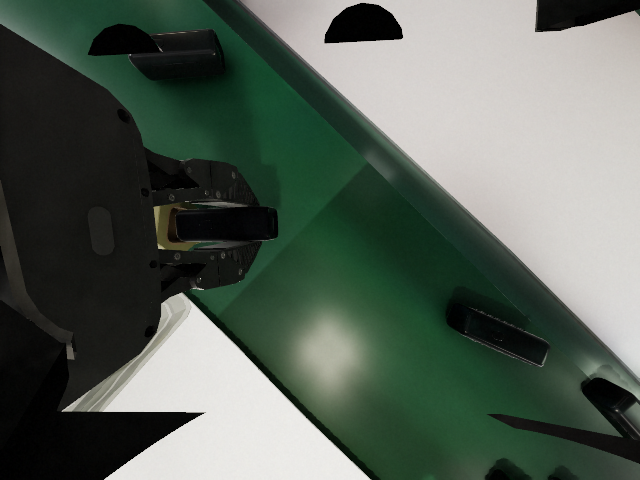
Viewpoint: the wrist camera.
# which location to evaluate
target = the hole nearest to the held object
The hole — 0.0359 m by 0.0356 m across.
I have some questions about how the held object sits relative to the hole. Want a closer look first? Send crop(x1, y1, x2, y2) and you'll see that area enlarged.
crop(110, 100, 310, 300)
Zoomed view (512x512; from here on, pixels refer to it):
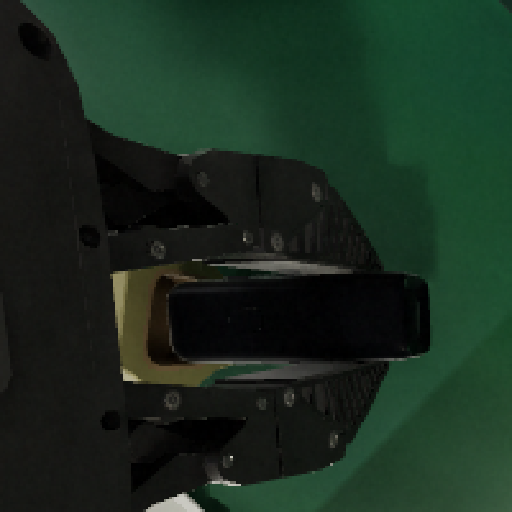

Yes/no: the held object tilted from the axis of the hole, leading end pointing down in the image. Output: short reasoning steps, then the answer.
Leading end at (196, 322)
50 mm back along its center line: (308, 319)
If it were straight, that would be at (319, 336)
The difference has a component of 15.5 px up in the image
At about 2.52 px/mm, that's 15.5 / 2.52 = 6.2 mm
Its tail end leans asin(6.2 / 50) = 7° that way, so its leading end points down in the image
Answer: yes

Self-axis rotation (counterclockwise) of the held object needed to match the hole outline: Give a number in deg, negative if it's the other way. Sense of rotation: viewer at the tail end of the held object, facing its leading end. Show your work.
Across its leading end, its midline runs from (193, 287) to (199, 356)
Matched to the hole, that would run from (196, 287) to (196, 356)
So it's rolled about 5° counterclockwise
Answer: -5

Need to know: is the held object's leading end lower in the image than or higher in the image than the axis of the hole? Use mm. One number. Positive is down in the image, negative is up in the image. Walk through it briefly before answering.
Leading end at (196, 322), hole at (184, 321)
Gap along the axis ≈ 5.0 mm
Pushed straight in, it lands at (184, 320)
Its miss has a component of 0.5 px up in the image
Scale that way ≈ 2.47 px/mm
Offset = 0.5 / 2.47 = 0.2 mm
Answer: -0.2

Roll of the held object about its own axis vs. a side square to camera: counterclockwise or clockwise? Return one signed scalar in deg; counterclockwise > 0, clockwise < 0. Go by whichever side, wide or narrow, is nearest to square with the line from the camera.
-1

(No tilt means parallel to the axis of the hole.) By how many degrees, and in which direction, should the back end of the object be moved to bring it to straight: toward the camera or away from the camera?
10°, away from the camera
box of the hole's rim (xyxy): [144, 269, 217, 365]
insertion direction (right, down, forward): [-0.99, -0.11, 0.00]
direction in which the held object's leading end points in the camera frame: [-0.98, 0.01, 0.18]
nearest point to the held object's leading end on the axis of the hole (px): (196, 322)
